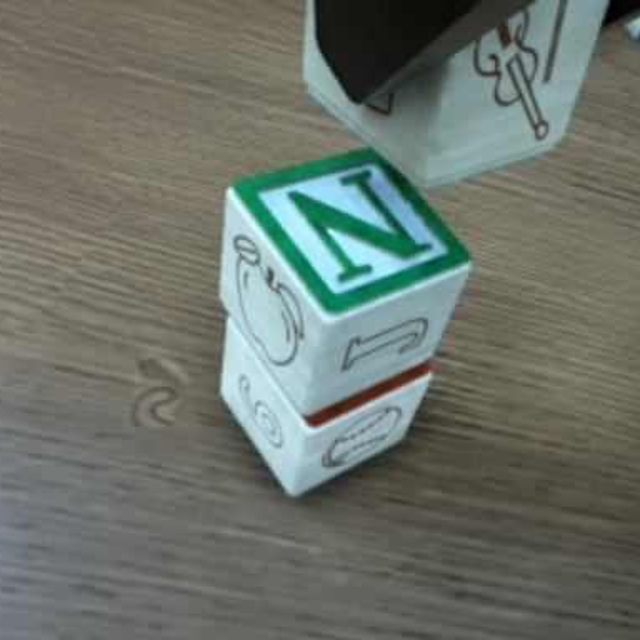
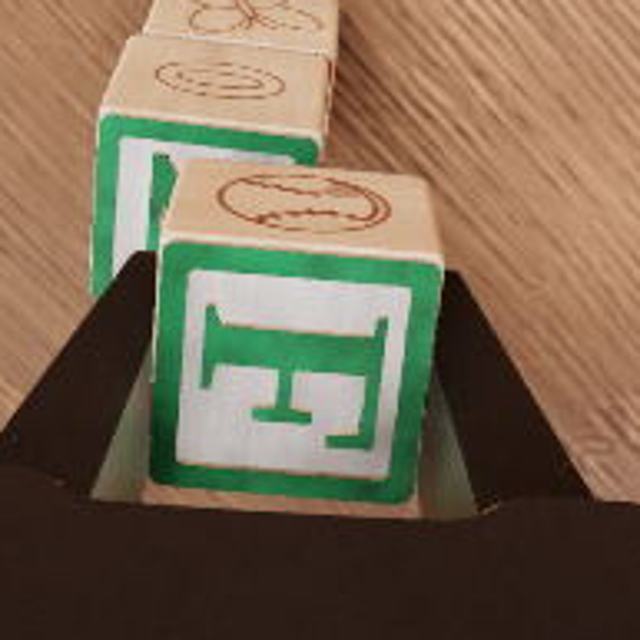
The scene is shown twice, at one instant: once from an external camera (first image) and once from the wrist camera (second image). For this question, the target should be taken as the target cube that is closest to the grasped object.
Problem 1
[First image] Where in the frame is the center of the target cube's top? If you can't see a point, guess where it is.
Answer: [355, 221]
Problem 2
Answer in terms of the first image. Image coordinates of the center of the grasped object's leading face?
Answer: [433, 119]
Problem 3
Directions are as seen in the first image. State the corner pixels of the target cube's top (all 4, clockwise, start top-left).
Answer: [227, 181], [377, 144], [475, 258], [329, 315]
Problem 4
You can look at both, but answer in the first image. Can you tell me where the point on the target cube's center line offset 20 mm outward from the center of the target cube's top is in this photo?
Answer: [381, 120]
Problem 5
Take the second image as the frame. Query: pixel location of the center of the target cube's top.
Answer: [200, 223]
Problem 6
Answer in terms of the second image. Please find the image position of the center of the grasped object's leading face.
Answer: [294, 276]
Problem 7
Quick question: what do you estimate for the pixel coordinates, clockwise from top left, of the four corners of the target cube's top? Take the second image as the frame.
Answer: [98, 113], [320, 139], [296, 327], [88, 301]
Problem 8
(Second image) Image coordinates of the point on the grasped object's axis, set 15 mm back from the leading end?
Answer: [293, 324]
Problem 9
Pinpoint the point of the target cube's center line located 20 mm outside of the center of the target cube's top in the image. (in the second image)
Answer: [183, 301]
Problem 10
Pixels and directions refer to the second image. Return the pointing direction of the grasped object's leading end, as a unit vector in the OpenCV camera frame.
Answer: [0.02, -0.27, 0.96]
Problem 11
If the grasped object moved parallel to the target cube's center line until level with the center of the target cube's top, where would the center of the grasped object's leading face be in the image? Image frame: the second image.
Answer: [300, 218]
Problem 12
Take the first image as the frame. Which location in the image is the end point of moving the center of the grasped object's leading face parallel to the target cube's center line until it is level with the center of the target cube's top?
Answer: [410, 191]
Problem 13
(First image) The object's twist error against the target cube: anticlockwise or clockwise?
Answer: The twist error is anticlockwise.
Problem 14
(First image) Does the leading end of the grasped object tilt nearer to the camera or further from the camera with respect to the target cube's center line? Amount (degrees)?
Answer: nearer, 7°
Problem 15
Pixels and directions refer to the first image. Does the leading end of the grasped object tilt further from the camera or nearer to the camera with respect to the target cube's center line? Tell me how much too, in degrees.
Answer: nearer, 7°
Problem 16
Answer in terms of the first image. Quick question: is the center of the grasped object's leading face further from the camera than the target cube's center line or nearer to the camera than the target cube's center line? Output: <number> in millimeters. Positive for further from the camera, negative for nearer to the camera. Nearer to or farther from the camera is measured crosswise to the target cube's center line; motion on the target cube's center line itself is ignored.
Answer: 11.2
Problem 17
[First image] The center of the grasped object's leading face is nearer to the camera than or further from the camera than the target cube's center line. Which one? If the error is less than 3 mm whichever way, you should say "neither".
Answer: further
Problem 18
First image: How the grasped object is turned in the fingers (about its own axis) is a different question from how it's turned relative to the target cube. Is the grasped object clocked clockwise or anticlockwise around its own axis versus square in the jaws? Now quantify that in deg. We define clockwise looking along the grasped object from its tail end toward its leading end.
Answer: clockwise, 1°
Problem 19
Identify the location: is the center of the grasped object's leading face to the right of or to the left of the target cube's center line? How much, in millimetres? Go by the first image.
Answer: right, 7.2 mm
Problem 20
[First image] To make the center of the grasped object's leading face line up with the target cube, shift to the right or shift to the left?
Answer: left
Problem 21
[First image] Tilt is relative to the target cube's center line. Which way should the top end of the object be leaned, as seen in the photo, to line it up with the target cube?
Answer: Right
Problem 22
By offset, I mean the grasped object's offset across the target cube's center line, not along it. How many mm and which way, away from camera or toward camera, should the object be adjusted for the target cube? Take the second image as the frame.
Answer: 3.0 mm away from the camera.
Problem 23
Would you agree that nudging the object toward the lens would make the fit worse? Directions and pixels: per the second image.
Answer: Yes
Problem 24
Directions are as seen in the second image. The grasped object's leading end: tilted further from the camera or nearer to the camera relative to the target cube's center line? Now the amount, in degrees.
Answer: further, 9°
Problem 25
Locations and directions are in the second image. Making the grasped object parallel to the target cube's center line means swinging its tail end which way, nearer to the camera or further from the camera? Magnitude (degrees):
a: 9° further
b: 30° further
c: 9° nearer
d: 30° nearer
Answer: a
